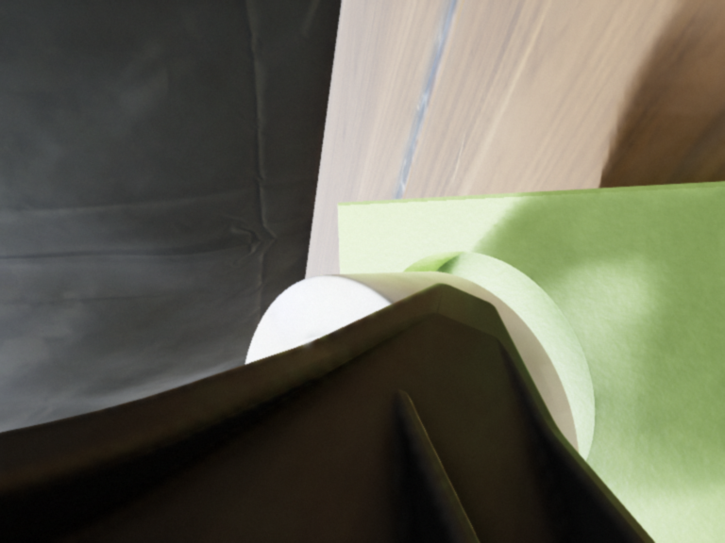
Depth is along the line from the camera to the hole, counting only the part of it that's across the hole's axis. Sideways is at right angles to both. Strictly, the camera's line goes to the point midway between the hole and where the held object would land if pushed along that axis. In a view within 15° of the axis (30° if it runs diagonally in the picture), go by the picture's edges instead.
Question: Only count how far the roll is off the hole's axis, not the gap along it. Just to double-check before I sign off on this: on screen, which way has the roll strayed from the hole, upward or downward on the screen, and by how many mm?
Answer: Downward, 6.1 mm
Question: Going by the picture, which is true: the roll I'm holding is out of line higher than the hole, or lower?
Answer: lower
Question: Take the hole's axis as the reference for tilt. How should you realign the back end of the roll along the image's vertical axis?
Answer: Tilt it down
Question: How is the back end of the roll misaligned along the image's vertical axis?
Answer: Tilted up
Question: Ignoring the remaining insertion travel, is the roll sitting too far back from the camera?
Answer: No.
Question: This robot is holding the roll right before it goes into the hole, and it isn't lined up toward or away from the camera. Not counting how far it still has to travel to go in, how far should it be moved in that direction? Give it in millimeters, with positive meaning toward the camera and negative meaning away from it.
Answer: -6.1 mm
